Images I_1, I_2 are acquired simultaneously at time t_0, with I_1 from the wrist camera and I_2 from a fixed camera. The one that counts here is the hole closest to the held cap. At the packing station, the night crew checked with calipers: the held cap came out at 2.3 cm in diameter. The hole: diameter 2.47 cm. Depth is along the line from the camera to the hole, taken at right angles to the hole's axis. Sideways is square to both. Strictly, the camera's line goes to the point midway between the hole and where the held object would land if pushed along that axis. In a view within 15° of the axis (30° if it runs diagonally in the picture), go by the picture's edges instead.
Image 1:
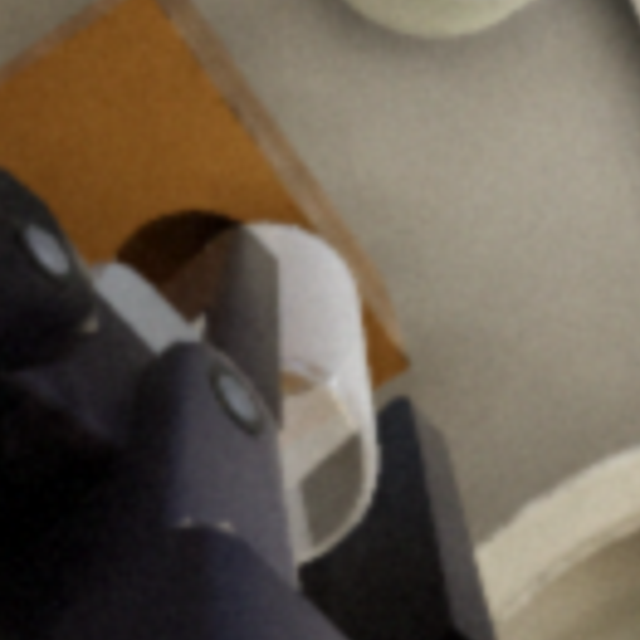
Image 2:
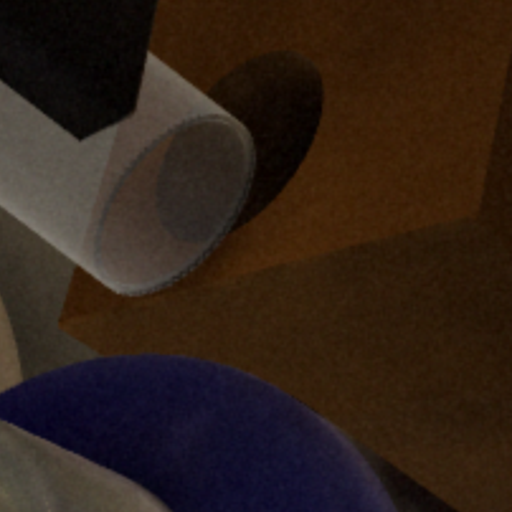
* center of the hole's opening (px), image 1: (195, 303)
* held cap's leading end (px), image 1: (268, 311)
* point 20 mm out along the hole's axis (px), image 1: (189, 378)
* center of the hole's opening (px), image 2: (237, 144)
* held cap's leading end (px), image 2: (173, 203)
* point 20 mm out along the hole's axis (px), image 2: (108, 46)
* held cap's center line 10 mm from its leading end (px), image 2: (110, 155)
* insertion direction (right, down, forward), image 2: [0.58, 0.49, 0.66]
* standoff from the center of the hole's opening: 2 mm
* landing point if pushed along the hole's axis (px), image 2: (187, 213)
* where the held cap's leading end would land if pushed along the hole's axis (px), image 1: (268, 304)

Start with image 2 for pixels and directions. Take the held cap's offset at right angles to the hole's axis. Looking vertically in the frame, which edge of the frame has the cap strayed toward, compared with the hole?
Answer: The bottom edge

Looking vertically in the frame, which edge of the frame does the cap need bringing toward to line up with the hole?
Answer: The top edge

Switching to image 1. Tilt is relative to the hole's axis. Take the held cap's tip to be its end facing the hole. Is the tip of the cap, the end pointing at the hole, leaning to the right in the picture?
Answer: Yes

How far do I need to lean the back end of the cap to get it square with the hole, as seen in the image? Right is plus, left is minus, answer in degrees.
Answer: 2°
